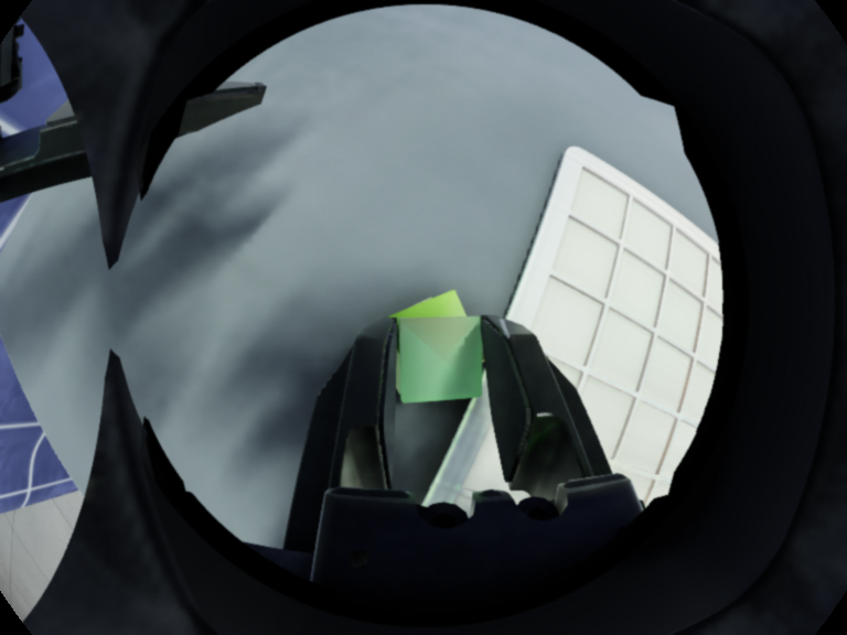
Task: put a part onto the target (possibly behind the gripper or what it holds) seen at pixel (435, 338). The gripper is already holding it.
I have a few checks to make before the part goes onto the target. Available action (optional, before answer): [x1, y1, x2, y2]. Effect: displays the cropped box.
[290, 220, 520, 450]
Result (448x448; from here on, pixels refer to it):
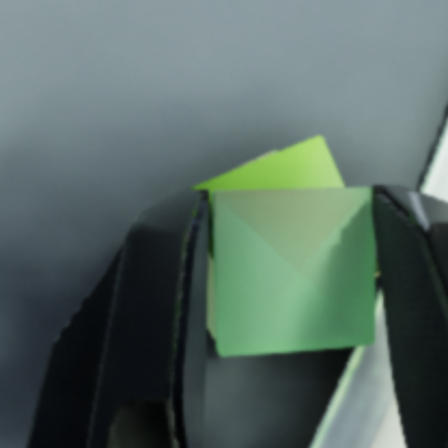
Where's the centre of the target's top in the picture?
x=283, y=231
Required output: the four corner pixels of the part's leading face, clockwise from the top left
x=211, y=190, x=368, y=186, x=369, y=340, x=215, y=352
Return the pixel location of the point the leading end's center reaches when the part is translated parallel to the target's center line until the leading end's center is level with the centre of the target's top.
x=289, y=270
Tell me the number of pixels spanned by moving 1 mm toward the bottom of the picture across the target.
5.7
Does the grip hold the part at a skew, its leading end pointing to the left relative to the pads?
Yes
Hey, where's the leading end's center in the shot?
x=293, y=268
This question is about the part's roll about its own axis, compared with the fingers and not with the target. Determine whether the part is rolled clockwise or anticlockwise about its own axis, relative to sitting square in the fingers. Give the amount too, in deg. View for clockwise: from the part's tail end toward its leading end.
Anticlockwise, 2°
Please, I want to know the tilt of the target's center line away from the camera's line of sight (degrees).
8°
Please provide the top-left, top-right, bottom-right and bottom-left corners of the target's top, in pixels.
x=182, y=189, x=322, y=132, x=383, y=270, x=243, y=333
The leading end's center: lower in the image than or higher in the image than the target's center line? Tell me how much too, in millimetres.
Lower, 6.8 mm
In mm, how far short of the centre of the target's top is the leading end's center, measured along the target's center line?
Hard to tell from nearly end-on: about 2 to 15 mm. A look from the side would settle it.
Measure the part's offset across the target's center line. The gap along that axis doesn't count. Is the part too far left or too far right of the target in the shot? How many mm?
Right, 1.0 mm
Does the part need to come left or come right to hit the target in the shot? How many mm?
Left, 1.0 mm
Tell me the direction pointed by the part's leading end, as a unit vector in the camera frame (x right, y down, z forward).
[-0.20, 0.00, 0.98]
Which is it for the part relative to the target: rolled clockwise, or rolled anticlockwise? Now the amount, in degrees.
Clockwise, 21°
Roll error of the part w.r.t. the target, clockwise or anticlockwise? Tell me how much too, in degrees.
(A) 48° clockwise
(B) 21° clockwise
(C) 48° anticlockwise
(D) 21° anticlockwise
B
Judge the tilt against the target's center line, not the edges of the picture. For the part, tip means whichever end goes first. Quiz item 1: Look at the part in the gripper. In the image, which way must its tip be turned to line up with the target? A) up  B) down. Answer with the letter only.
B
